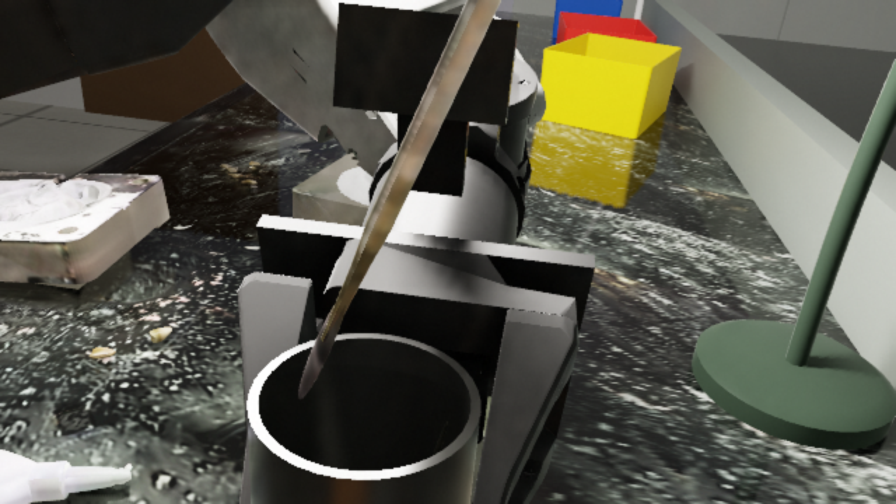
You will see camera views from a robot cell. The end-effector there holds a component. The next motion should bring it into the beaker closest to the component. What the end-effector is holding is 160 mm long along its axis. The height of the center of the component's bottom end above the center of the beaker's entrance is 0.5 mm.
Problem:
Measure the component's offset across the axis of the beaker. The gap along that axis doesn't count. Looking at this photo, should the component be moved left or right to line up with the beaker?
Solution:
It should be moved right.

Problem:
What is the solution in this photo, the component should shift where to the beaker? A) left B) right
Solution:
B

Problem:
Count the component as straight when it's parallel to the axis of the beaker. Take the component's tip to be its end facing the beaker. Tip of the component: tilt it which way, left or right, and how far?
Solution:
18° to the right

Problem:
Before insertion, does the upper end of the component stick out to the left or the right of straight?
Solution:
right

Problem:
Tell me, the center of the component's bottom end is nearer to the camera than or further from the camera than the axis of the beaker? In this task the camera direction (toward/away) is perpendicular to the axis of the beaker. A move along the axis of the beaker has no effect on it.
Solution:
Nearer

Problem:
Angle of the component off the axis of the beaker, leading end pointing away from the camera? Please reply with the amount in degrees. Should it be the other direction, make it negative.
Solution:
9

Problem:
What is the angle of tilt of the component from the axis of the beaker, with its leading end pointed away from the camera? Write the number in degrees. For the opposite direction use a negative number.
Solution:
9
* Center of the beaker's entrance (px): (366, 396)
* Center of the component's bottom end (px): (298, 398)
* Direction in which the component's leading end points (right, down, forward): [-0.41, 0.77, 0.49]
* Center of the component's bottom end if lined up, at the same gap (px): (366, 394)
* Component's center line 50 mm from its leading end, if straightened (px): (296, 153)
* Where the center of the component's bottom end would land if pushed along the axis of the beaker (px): (298, 400)
